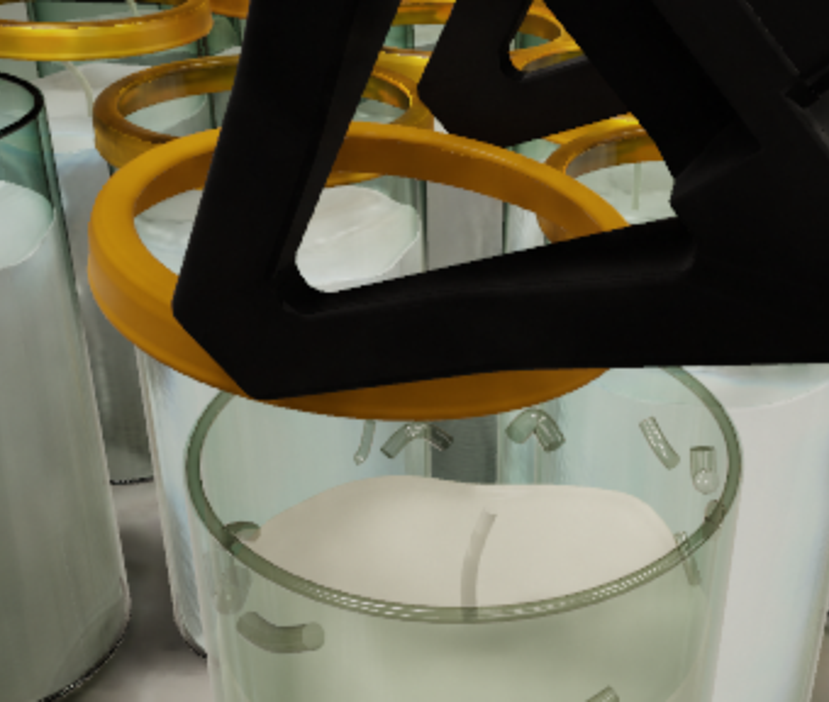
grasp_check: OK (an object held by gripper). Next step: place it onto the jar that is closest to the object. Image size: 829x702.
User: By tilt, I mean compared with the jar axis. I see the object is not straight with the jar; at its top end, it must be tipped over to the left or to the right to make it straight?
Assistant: It must be tipped to the left.
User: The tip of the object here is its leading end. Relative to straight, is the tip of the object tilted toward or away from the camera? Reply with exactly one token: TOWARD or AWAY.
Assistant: AWAY
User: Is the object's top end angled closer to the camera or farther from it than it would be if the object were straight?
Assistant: It's angled closer to the camera.
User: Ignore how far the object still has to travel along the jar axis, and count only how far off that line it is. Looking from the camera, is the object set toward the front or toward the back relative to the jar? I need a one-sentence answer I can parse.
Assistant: It is set toward the back.
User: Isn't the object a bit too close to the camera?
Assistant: No
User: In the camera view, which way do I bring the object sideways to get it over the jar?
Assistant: To the right
